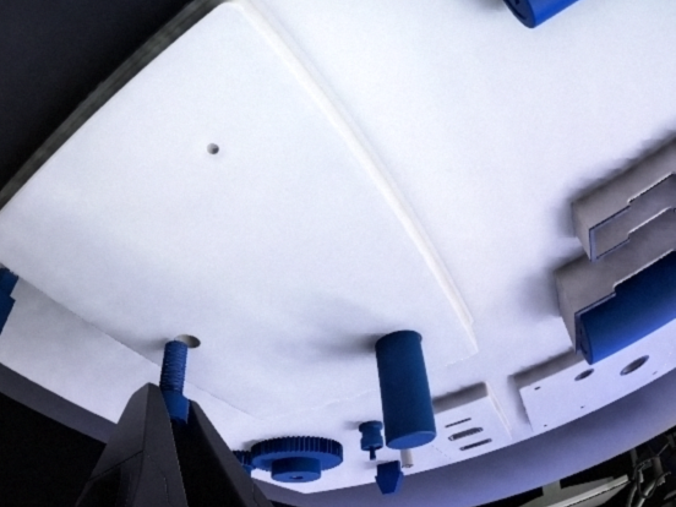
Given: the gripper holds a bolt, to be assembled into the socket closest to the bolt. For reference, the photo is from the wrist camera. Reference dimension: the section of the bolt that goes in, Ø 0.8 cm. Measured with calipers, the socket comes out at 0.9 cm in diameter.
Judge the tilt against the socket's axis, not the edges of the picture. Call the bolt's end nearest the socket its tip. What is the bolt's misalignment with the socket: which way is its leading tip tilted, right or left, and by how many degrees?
Left, 2 degrees

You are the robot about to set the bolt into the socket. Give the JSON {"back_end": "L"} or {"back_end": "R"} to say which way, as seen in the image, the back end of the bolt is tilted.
{"back_end": "R"}

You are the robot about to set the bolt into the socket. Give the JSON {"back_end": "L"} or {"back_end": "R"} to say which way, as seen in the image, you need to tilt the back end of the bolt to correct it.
{"back_end": "L"}

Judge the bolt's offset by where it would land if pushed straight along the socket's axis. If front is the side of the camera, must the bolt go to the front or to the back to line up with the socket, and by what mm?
To the front, 3.1 mm.

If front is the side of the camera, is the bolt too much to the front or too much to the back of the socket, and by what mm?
Too much to the back, 3.1 mm.

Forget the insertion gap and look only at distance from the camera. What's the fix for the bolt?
Move it toward the camera.

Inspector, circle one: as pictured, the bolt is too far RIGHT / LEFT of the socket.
Left
